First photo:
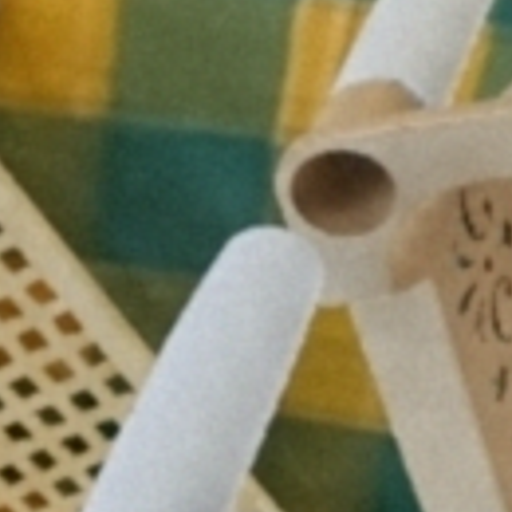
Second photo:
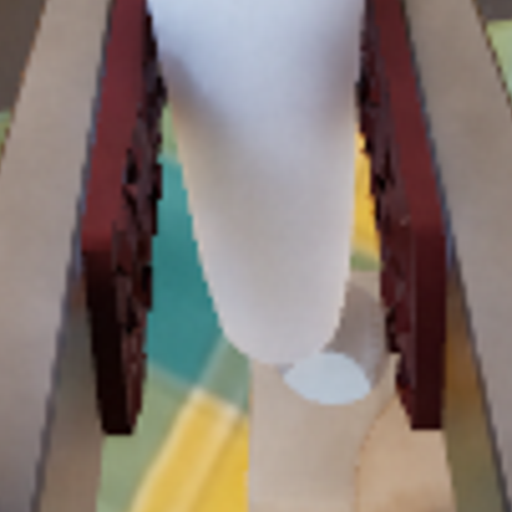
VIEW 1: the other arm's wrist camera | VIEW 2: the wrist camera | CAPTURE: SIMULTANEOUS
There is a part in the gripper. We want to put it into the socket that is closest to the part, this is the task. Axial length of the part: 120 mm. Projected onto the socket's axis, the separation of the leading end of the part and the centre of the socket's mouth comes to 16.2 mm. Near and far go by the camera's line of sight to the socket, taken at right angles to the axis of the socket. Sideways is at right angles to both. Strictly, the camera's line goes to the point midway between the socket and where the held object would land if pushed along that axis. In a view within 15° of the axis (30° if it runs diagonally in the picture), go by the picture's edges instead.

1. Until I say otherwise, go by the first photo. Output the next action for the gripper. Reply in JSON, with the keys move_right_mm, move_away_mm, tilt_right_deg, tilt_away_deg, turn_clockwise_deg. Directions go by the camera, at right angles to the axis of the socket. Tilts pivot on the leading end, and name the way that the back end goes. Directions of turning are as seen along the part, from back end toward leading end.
{"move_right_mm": 5.2, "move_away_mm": -4.3, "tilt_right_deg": 3, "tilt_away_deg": 2, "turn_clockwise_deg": 0}
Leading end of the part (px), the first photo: [272, 269]
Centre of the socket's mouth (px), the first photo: [343, 193]
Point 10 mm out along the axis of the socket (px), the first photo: [326, 232]
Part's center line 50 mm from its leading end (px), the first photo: [160, 506]
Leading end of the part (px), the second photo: [279, 303]
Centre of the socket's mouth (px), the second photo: [330, 339]
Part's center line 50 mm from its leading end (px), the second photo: [265, 116]
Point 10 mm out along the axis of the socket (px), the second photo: [332, 317]
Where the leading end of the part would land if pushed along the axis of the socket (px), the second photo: [279, 341]
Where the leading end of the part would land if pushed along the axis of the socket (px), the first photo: [301, 203]
